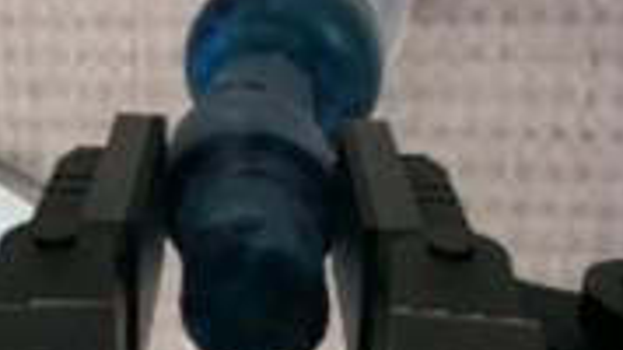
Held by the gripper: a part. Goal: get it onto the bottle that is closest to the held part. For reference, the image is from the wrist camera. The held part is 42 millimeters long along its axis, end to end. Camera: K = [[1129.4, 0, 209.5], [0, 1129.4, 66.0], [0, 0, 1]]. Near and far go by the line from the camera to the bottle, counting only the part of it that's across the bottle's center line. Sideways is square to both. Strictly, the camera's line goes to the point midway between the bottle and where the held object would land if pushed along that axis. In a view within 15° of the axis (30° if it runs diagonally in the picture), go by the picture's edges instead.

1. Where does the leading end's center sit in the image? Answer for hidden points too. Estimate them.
(249, 163)
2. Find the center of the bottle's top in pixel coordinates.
(241, 134)
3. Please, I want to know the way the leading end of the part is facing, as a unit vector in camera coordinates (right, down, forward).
[0.04, -0.32, 0.95]
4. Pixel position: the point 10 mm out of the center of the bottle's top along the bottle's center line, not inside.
(227, 157)
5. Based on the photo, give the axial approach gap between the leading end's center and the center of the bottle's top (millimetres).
17.7 mm
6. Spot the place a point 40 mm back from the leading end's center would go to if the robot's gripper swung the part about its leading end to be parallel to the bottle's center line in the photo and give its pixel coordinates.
(172, 297)
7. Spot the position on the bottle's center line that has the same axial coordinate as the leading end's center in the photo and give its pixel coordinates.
(214, 177)
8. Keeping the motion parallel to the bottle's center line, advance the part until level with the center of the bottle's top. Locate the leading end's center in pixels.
(273, 121)
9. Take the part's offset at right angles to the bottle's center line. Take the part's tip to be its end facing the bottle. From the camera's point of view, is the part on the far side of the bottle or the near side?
The near side
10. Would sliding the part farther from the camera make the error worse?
No
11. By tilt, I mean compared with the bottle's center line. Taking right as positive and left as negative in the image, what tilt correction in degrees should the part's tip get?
11°
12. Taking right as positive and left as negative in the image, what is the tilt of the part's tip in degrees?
-11°
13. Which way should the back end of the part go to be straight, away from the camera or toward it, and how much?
Away from the camera, 6 degrees.
